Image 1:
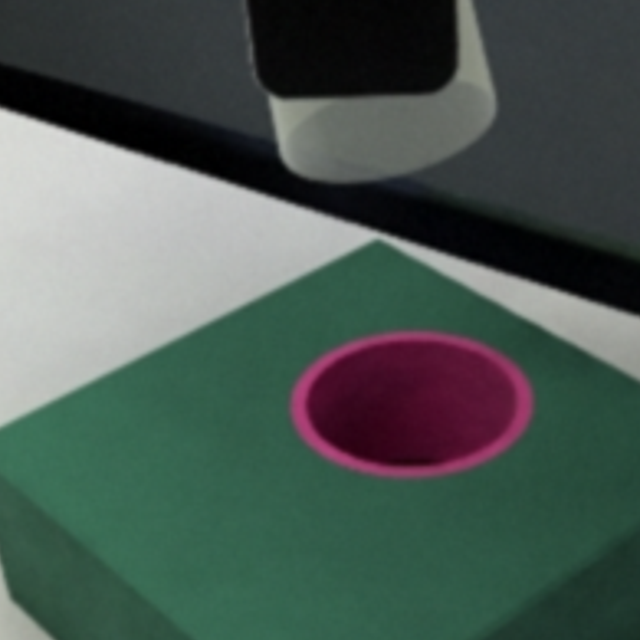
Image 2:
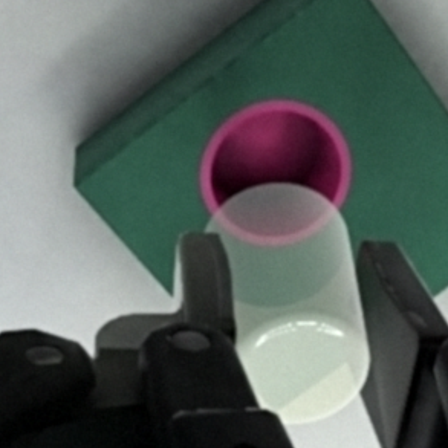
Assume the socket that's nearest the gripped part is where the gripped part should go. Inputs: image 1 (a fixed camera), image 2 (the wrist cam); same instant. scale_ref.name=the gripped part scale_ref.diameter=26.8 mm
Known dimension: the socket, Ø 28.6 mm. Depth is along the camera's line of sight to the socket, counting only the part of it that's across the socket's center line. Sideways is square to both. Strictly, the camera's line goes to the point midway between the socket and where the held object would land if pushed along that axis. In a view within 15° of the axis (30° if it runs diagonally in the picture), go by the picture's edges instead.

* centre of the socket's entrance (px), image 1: [411, 400]
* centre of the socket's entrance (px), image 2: [276, 174]
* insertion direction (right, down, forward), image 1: [0.04, 0.72, 0.70]
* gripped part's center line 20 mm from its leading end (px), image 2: [287, 313]
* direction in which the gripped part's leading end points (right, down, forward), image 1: [0.22, 0.73, 0.65]
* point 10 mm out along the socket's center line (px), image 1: [410, 338]
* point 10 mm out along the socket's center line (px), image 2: [284, 190]

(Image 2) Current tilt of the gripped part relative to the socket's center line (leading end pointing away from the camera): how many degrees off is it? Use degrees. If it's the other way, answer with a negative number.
-8.0
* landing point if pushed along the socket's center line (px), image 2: [246, 183]
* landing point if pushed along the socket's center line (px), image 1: [394, 373]
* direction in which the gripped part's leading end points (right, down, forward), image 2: [0.00, -0.51, 0.86]
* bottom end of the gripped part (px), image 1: [387, 128]
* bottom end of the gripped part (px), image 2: [274, 247]
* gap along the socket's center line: 36.0 mm

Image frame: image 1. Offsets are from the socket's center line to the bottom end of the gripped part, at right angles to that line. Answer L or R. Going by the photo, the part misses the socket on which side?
L

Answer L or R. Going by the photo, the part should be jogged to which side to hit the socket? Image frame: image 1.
R

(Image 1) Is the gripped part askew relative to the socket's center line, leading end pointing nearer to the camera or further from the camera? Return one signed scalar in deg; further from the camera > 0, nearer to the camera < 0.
-2.2

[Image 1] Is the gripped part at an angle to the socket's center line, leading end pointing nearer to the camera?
yes

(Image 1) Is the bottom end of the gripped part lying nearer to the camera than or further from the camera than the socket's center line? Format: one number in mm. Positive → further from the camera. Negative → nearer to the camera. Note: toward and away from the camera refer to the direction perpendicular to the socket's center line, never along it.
6.4

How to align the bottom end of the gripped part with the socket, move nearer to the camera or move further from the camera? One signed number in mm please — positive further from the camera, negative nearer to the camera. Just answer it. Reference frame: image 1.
-6.4
